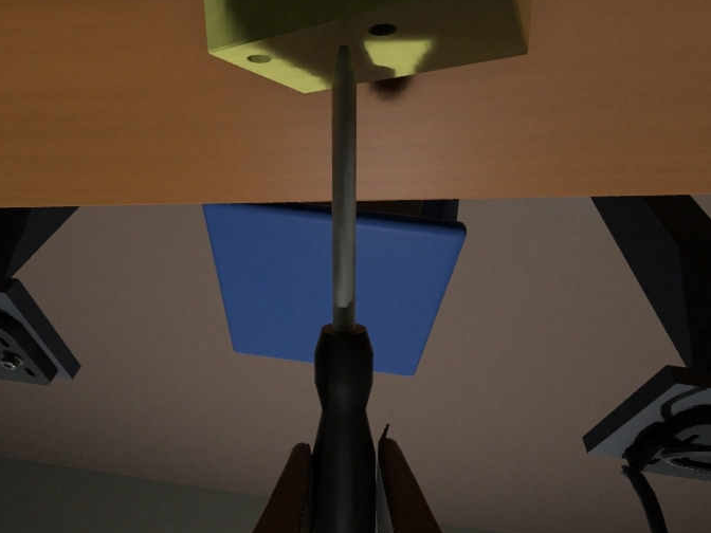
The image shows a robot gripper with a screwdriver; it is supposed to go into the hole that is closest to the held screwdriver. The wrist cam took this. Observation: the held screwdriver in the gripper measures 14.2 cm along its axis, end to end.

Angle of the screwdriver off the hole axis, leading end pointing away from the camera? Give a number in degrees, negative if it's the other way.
1
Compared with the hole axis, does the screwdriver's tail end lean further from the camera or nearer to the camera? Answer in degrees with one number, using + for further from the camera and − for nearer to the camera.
-1
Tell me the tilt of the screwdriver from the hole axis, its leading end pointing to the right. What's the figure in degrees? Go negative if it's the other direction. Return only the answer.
1
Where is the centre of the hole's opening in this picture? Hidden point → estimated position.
[382, 30]
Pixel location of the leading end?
[344, 47]
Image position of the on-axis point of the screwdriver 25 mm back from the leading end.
[343, 182]
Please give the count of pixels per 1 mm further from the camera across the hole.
2.2
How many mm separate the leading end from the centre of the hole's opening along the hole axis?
2.7 mm
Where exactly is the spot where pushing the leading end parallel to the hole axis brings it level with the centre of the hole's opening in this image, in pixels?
[343, 31]
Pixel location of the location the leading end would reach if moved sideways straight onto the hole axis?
[382, 45]
